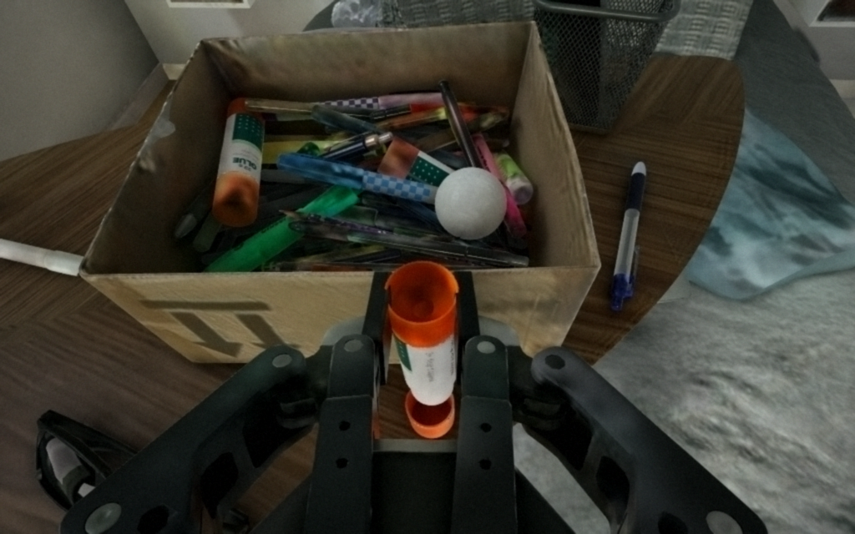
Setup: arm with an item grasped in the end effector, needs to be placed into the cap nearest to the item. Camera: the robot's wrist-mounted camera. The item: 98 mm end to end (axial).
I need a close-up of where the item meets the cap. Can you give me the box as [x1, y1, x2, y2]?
[350, 300, 510, 460]
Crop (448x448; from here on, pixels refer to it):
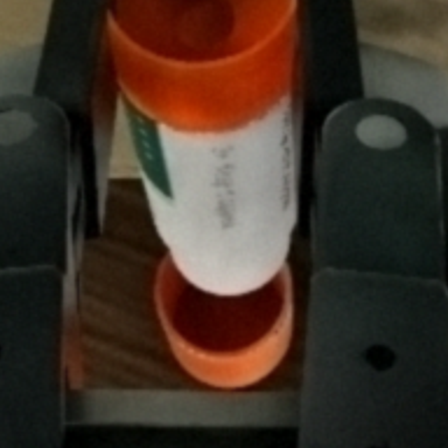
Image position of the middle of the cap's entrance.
[223, 287]
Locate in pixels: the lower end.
[229, 233]
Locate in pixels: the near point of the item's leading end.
[239, 294]
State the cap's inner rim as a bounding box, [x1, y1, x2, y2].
[161, 227, 284, 351]
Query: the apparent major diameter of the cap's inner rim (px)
128 px
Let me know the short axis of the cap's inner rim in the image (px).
123 px
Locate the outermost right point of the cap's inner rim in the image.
[285, 275]
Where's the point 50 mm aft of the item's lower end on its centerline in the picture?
[217, 129]
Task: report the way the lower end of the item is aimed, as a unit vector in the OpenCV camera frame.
[0.05, 0.55, 0.83]
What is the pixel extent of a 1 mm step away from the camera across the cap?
5.3
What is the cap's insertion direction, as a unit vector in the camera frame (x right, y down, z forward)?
[0.06, 0.56, 0.83]
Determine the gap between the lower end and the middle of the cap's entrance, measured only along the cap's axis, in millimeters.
5.1 mm
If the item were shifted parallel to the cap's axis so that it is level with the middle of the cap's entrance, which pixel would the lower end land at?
[230, 242]
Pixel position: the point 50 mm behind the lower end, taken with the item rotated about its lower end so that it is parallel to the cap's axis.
[212, 125]
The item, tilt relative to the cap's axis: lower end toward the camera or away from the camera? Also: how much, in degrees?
Away, 1°
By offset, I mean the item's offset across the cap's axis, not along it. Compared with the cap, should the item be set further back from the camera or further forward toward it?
Further forward
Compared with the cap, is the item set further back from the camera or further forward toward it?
Further back
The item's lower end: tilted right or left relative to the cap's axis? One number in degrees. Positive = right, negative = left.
-1
